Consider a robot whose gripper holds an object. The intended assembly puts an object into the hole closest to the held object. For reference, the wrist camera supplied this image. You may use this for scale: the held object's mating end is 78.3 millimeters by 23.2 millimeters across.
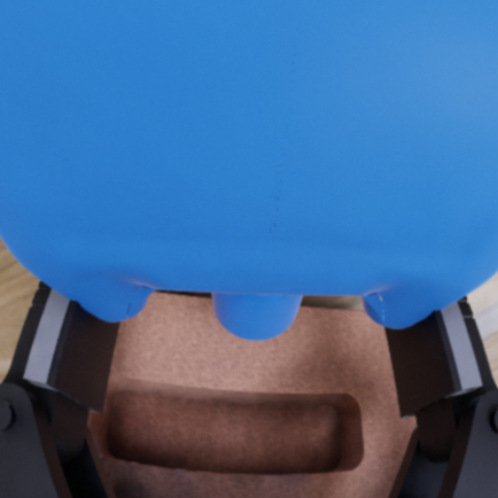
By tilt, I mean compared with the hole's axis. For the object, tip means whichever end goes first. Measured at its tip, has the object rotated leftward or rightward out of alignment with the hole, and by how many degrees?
Rightward, 5°
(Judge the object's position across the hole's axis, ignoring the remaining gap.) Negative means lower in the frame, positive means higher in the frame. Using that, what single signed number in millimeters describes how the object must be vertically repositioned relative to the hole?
-26 mm
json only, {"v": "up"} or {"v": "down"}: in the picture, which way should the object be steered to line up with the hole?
{"v": "down"}
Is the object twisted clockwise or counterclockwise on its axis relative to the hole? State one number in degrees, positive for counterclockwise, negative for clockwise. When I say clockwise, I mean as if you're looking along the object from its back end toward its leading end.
1
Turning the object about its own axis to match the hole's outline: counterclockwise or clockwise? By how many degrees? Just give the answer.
1 deg clockwise
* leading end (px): x=255, y=303
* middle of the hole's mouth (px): x=230, y=431
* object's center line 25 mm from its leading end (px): x=264, y=228
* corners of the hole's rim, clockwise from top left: x=100, y=372, x=358, y=392, x=365, y=469, x=86, y=453
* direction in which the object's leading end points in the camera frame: [-0.07, 0.64, 0.77]
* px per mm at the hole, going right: 3.6
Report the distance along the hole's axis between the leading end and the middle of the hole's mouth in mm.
Can't tell exactly when looking along the axis: probably 24 to 35 mm. A side view would help.
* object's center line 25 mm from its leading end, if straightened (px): x=277, y=230
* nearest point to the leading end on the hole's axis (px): x=242, y=415
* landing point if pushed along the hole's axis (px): x=241, y=351
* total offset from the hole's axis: 26 mm
